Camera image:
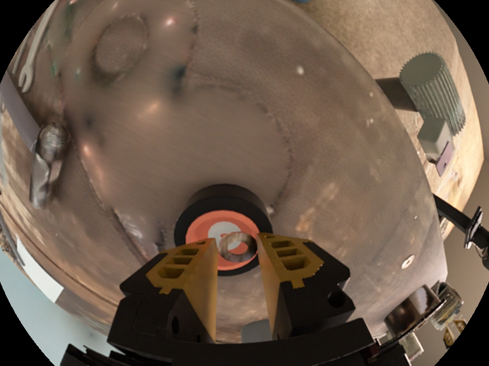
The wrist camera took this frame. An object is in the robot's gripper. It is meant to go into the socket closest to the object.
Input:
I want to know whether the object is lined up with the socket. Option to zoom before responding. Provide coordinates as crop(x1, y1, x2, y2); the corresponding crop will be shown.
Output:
crop(130, 170, 300, 340)
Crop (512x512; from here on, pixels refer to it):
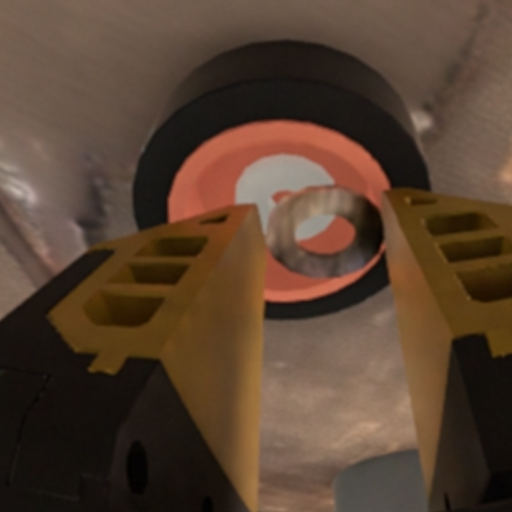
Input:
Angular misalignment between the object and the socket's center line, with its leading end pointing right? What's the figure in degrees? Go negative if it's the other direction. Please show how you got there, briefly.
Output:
Leading end at (325, 231)
10 mm back along its center line: (325, 262)
If it were straight, that would be at (326, 264)
The difference has a component of 0.9 px left
At about 4.89 px/mm, that's 0.9 / 4.89 = 0.2 mm
Its back end leans asin(0.2 / 10) = 1° that way, so its leading end points right
Final answer: 1
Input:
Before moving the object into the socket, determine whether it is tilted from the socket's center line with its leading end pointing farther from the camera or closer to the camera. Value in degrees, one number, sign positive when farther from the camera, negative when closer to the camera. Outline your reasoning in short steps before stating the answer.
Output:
If it were straight, the object would be seen about 43° from end-on
It's seen about 40° from end-on
Its back end leans 43 - 40 = 3° closer to the camera, so its leading end points farther from the camera
Final answer: 3
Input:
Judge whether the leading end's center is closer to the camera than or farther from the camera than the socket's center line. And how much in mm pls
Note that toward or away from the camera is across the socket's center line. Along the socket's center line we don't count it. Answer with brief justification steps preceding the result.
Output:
Leading end at (325, 231), socket at (281, 224)
Gap along the axis ≈ 1.4 mm
Pushed straight in, it lands at (325, 227)
Its miss has a component of 2.4 px farther from the camera
Scale that way ≈ 3.3 px/mm
Offset = 2.4 / 3.3 = 0.7 mm
Final answer: farther, 0.7 mm
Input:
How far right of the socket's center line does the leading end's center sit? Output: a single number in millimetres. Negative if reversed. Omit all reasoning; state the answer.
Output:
9.6
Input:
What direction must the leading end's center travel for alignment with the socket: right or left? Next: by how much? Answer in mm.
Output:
left, 9.6 mm
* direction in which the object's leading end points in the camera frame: [-0.04, -0.34, 0.94]
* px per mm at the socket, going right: 4.5
